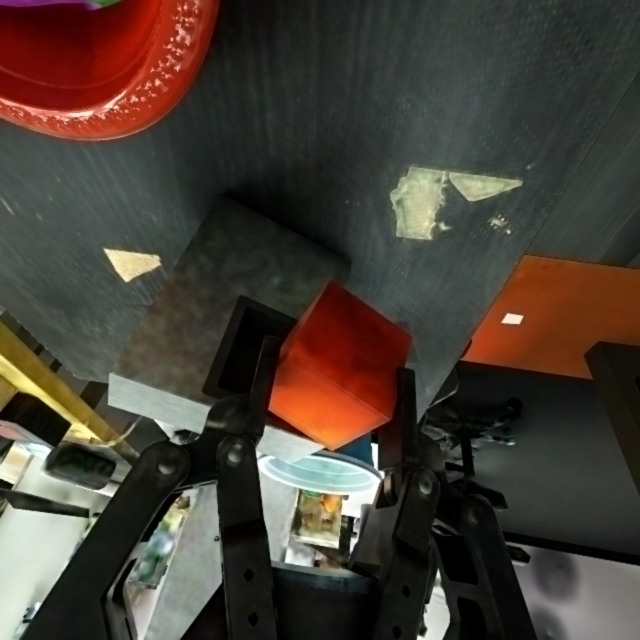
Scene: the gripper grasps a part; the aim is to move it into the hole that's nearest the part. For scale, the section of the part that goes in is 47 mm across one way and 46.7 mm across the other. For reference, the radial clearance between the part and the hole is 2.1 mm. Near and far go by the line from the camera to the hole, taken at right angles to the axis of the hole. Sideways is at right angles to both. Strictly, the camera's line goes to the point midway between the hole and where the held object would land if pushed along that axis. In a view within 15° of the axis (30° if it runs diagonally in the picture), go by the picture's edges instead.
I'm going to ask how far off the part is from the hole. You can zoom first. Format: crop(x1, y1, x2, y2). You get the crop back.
crop(150, 180, 480, 510)
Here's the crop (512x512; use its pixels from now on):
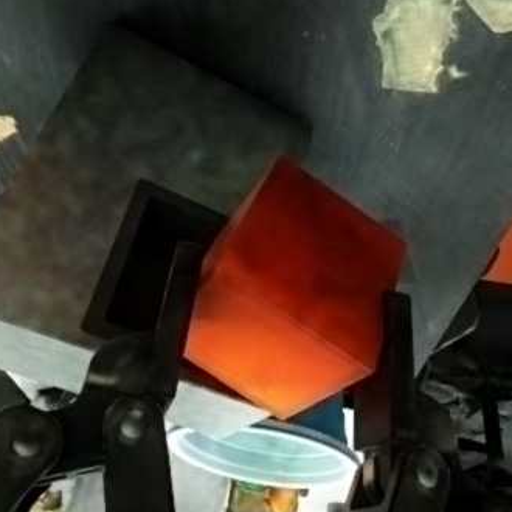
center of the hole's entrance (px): (198, 280)
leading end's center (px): (247, 321)
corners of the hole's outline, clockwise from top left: (150, 194), (273, 249), (252, 374), (102, 320)
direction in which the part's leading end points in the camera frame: [-0.46, 0.52, 0.72]
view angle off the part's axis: 35°
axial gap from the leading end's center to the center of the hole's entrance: 6.9 mm
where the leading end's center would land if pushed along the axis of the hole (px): (238, 328)
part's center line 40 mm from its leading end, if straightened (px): (312, 268)

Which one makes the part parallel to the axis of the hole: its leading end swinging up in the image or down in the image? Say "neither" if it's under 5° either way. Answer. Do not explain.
neither

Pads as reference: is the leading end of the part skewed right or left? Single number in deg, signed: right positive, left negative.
-11

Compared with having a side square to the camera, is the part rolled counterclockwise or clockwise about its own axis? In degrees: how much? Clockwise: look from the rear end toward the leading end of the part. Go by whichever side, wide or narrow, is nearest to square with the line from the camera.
counterclockwise, 20°

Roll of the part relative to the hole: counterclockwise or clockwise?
clockwise

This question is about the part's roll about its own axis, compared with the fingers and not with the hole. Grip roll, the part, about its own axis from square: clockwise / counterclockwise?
clockwise
